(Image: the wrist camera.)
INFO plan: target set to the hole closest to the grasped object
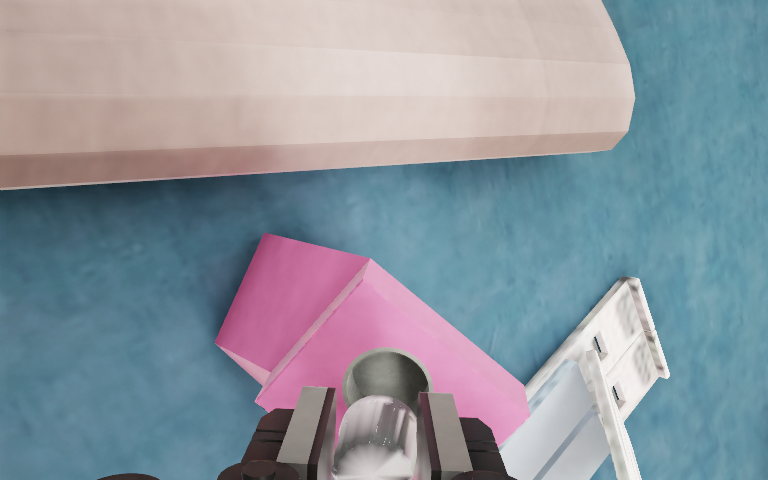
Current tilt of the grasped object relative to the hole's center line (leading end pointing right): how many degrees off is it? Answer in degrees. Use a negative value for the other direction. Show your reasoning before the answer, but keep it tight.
Leading end at (380, 432)
10 mm back along its center line: (375, 455)
If it were straight, that would be at (375, 457)
The difference has a component of 0.5 px left
At about 5.06 px/mm, that's 0.5 / 5.06 = 0.1 mm
Its tail end leans asin(0.1 / 10) = 1° that way, so its leading end points right
Answer: 1
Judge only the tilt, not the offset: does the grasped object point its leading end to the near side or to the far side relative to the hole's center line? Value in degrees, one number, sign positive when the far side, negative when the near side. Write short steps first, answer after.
Leading end at (380, 432)
10 mm back along its center line: (375, 455)
If it were straight, that would be at (375, 457)
The difference has a component of 2.2 px to the near side
At about 4.51 px/mm, that's 2.2 / 4.51 = 0.5 mm
Its tail end leans asin(0.5 / 10) = 3° that way, so its leading end points to the far side
Answer: 3
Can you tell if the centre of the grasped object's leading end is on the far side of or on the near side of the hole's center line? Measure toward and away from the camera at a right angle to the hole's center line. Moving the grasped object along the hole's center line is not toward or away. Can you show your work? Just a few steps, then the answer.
Leading end at (380, 432), hole at (387, 390)
Gap along the axis ≈ 17.3 mm
Pushed straight in, it lands at (387, 396)
Its miss has a component of 6.2 px to the far side
Scale that way ≈ 3.93 px/mm
Offset = 6.2 / 3.93 = 1.6 mm
Answer: far side
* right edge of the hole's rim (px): (428, 397)
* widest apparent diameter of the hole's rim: 83 px
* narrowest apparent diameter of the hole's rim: 75 px
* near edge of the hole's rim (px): (394, 352)
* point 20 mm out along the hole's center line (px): (379, 432)
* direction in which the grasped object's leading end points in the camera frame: [0.09, -0.20, 0.98]
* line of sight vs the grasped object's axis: 26 degrees
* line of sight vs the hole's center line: 26 degrees
